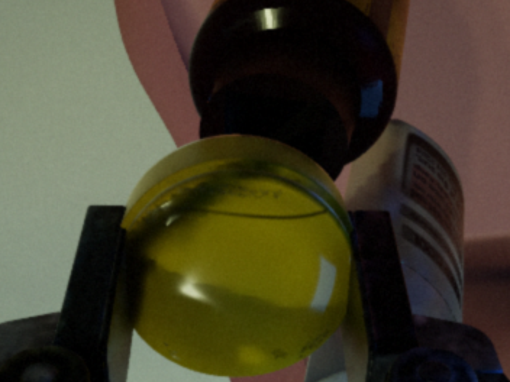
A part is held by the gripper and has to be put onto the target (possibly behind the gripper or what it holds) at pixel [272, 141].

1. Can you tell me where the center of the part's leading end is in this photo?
(236, 239)
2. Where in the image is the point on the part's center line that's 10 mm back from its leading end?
(237, 269)
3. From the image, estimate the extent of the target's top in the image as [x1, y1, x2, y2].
[199, 73, 347, 203]
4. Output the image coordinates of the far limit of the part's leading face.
(209, 331)
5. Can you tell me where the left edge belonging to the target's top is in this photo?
(200, 117)
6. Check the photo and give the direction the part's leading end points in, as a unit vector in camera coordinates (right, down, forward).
[-0.07, -0.51, 0.86]
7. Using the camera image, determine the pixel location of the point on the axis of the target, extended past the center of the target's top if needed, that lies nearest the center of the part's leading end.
(235, 257)
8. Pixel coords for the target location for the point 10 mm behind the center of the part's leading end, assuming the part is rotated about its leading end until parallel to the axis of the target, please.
(224, 275)
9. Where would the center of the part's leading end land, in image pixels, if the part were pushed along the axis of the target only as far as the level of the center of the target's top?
(273, 126)
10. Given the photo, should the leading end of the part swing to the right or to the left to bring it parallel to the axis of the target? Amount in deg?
right, 10 deg
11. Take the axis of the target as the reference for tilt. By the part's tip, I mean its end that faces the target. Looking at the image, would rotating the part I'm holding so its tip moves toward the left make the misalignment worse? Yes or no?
Yes
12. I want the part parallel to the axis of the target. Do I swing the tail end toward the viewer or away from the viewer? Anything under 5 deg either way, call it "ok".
away
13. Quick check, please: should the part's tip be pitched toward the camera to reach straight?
Yes
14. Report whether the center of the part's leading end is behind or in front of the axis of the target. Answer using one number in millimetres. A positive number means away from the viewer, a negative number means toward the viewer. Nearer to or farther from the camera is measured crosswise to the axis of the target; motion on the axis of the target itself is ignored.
-3.8
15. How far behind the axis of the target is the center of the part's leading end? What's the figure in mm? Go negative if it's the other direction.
-3.8
